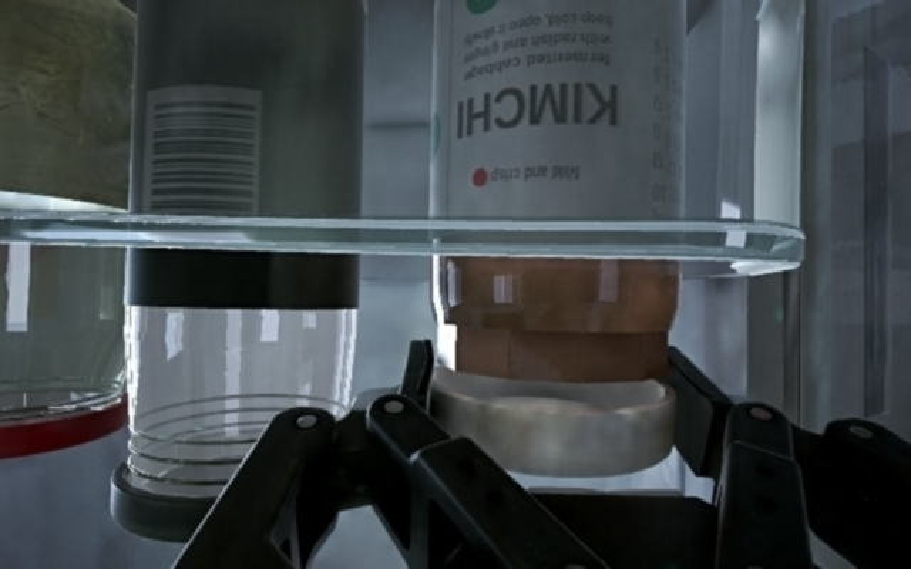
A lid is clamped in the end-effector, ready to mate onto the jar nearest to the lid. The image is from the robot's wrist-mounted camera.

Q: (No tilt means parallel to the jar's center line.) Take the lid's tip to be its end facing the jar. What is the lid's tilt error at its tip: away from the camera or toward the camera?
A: The tip is off by 3° toward the camera.
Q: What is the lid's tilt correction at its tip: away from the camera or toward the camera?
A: The tip needs 3° away from the camera.
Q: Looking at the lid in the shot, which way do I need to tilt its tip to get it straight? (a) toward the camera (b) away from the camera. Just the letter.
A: b
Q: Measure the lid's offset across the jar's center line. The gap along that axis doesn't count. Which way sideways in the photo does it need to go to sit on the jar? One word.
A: right
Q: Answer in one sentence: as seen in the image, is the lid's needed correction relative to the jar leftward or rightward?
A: Its needed correction is rightward.
